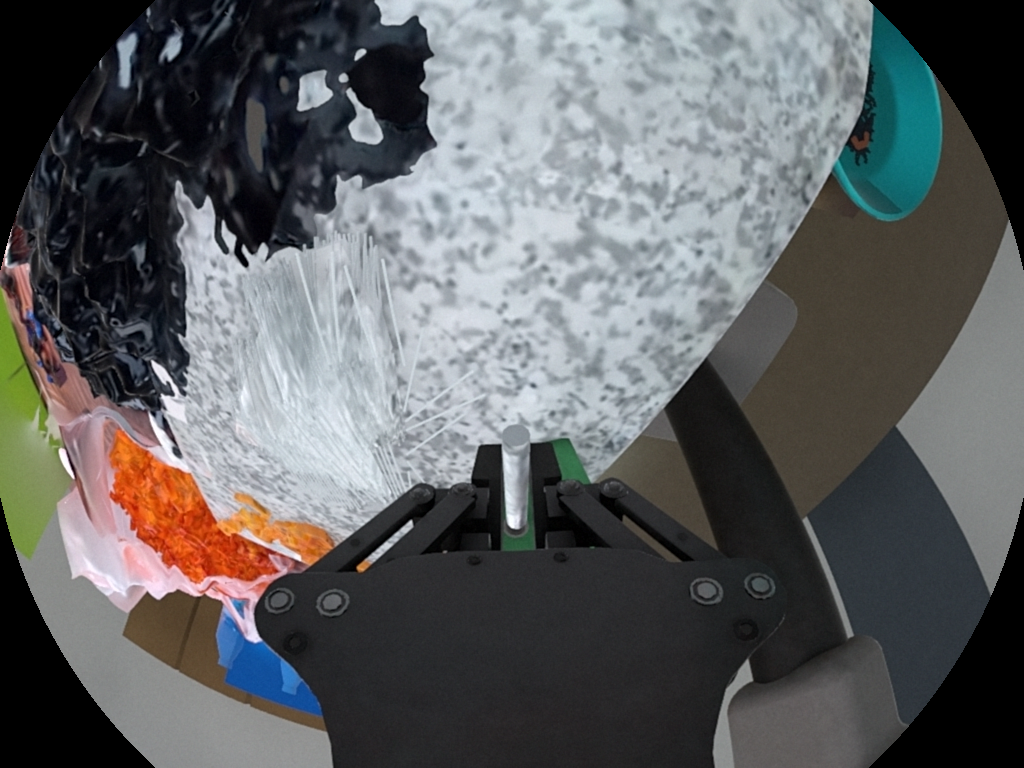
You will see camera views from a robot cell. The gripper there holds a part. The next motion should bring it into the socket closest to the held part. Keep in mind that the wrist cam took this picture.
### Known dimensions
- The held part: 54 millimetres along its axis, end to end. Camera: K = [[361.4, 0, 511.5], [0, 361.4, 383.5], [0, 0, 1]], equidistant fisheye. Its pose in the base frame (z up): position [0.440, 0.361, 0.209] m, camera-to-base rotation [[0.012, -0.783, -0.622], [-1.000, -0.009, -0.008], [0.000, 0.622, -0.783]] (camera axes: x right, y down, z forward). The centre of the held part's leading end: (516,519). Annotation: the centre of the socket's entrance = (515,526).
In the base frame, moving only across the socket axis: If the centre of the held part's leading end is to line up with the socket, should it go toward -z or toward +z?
-z

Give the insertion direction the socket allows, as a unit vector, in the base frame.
[-1.00, -0.03, 0.00]

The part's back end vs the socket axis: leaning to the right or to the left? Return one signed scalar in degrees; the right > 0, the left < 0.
0

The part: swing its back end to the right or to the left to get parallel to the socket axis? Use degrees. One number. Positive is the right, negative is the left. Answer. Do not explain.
0

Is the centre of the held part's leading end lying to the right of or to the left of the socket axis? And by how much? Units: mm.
0 mm

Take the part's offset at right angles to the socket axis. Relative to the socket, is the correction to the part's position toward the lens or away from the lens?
Away from the lens

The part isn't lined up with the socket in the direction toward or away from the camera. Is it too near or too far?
Too near

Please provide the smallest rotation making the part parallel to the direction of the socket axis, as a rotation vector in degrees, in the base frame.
[0, 5, 0]

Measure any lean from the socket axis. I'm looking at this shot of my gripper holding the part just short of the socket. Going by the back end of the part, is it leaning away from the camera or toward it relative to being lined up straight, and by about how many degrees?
Toward the camera, 5°

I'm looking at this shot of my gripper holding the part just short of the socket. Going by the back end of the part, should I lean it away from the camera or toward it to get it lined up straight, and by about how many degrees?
Away from the camera, 5°
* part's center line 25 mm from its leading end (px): (516,488)
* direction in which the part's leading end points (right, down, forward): [0.01, 0.73, 0.68]

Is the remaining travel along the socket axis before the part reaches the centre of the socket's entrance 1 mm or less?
no
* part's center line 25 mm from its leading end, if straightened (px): (516,484)
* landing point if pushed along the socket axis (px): (516,530)
